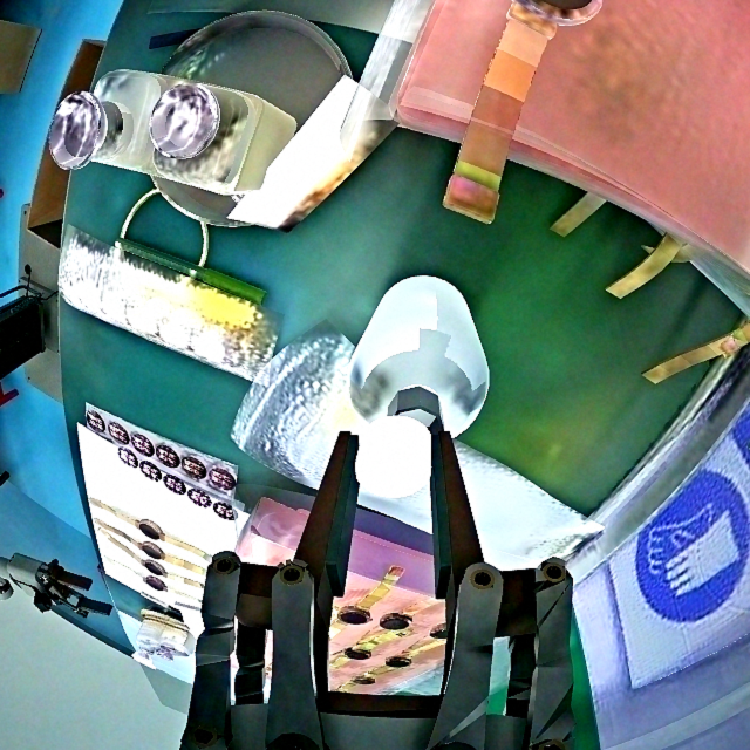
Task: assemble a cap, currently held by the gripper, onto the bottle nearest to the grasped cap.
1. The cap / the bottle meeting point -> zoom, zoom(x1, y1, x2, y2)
zoom(300, 350, 480, 530)
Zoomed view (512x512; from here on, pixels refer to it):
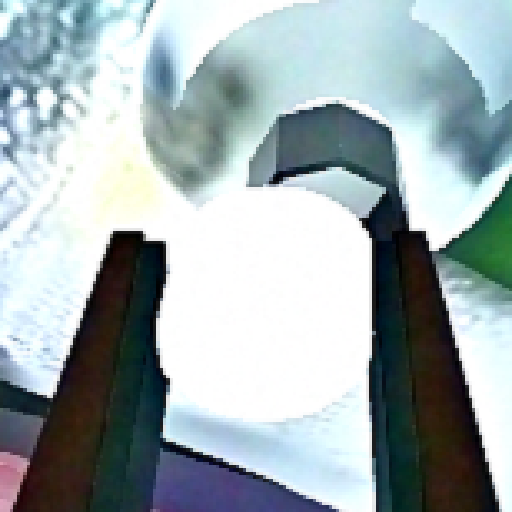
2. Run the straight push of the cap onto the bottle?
Not yet. Tilt the cap's tail end 7° toward the viewer, pivoting on its leading end. Shift the cap 7.6 mm to the right and 4.0 mm toward the viewer. Then push it straight on.
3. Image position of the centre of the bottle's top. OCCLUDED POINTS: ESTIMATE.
(329, 228)
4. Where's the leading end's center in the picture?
(274, 262)
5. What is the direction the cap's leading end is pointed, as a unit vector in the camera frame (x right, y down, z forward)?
[0.07, -0.57, 0.82]
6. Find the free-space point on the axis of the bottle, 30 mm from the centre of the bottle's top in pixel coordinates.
(331, 379)
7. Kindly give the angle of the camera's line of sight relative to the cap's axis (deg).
45
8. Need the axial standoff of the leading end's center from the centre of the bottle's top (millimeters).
2.7
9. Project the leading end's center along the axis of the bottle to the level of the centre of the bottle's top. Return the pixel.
(274, 250)
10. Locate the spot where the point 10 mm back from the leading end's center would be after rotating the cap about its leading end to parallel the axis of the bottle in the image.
(271, 309)
